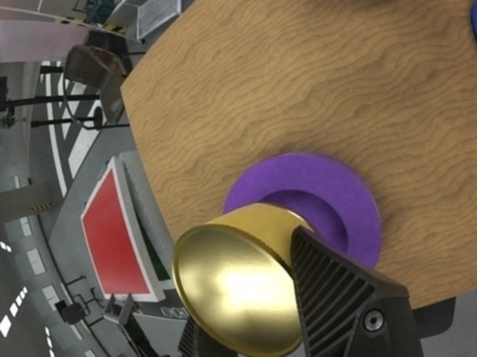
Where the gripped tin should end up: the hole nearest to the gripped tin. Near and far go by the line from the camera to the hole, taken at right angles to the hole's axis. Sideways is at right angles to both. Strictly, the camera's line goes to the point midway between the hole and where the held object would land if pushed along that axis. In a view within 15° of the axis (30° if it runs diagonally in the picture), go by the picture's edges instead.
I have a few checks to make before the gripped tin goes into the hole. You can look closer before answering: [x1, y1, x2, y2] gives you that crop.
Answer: [130, 97, 390, 357]
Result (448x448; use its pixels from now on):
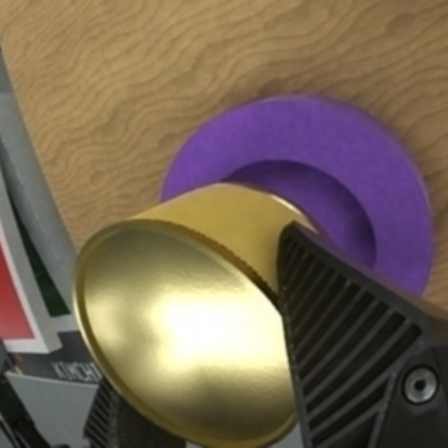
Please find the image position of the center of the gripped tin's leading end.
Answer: [240, 288]
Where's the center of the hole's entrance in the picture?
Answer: [281, 251]
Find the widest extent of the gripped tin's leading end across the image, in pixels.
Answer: 215
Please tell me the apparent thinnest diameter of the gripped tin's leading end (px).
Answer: 171
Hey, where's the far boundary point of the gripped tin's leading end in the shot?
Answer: [196, 342]
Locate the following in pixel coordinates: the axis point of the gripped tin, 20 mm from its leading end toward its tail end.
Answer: [209, 318]
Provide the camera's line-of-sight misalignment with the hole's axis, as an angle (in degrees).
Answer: 33
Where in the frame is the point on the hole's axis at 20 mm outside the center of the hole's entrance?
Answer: [264, 275]
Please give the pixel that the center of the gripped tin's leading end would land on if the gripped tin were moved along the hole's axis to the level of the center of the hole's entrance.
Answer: [275, 244]
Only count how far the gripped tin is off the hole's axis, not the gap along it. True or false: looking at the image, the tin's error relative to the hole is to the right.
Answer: False
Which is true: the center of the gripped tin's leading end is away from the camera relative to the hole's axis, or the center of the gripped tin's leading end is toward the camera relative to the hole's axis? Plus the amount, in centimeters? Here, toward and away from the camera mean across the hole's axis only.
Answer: 0.07 cm toward
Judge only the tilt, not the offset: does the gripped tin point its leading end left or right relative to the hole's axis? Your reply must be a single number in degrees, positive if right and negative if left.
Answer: 4
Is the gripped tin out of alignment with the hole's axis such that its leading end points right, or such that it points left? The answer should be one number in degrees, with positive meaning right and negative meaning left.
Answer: 4
